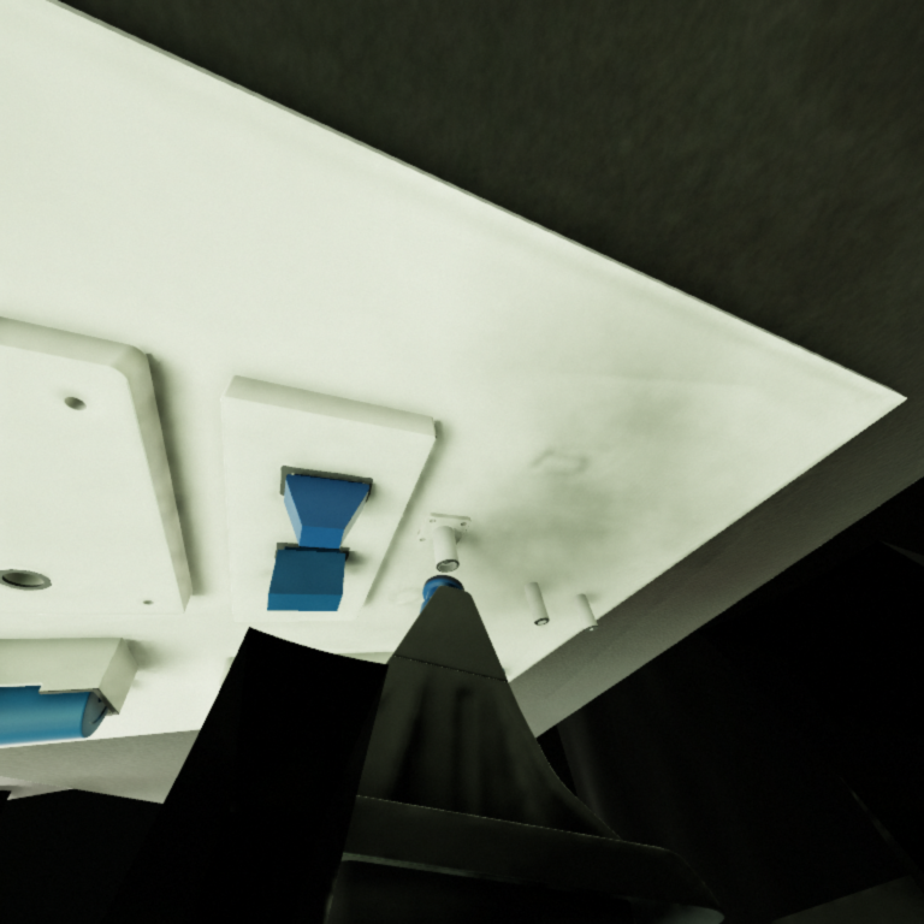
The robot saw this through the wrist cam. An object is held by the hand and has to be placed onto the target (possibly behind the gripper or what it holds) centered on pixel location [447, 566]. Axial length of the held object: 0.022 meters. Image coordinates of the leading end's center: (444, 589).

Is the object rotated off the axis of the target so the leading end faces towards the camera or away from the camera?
Away
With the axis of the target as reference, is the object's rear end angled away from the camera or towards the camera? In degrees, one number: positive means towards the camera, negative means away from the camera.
19
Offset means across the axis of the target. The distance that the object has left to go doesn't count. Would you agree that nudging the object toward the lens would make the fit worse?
No
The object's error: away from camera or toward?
Away from the camera.
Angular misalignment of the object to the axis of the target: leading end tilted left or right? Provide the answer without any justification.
Right
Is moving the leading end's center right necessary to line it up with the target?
Yes
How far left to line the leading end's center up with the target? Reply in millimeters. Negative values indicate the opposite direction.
-2.3
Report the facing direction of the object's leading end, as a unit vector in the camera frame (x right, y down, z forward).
[0.08, -0.46, 0.88]
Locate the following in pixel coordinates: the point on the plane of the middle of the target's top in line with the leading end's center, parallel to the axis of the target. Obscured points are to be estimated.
(441, 571)
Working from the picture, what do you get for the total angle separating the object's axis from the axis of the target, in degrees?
22°
